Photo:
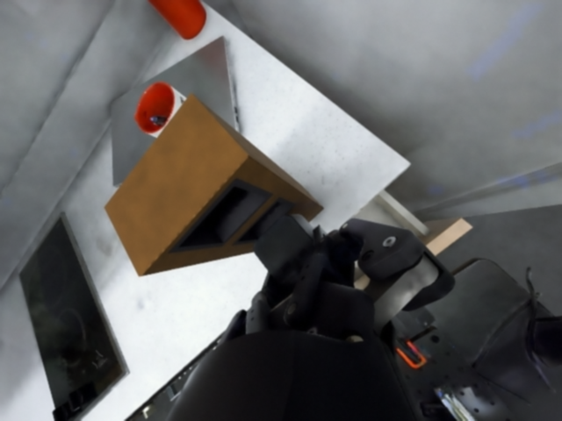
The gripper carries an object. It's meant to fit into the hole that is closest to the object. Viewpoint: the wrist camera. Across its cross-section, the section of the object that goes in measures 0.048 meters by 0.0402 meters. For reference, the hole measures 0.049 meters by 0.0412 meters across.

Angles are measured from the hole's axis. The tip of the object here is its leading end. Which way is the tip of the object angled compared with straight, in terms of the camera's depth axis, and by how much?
Toward the camera, 4°
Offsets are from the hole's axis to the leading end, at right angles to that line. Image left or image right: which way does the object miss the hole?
Image right
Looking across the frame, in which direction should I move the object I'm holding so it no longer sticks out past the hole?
To the left.
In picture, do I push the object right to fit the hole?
No
